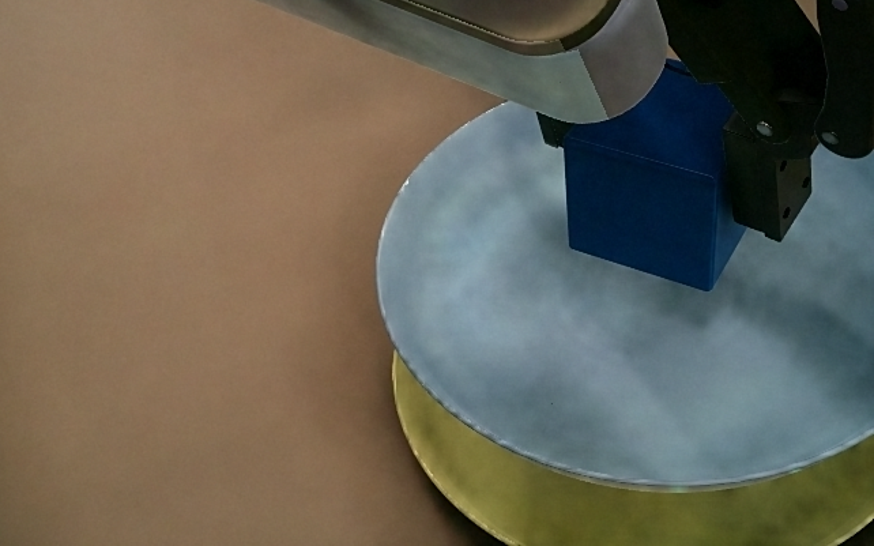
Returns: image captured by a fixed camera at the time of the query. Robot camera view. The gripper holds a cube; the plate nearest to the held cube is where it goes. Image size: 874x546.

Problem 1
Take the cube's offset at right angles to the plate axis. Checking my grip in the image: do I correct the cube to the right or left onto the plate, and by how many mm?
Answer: Left, 3.6 mm

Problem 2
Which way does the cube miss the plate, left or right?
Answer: right

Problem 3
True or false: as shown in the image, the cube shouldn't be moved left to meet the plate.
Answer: False

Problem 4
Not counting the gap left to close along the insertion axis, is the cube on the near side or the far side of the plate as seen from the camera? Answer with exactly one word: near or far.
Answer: far

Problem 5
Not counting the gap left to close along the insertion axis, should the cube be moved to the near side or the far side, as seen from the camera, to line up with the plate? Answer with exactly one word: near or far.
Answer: near

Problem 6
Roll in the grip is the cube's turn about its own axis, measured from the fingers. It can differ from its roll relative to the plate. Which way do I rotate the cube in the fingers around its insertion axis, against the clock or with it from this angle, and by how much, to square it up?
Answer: With the clock, 8°

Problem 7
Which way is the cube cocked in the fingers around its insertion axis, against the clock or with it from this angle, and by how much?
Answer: Against the clock, 8°

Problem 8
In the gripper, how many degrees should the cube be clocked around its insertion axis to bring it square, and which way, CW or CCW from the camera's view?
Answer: 8° CW
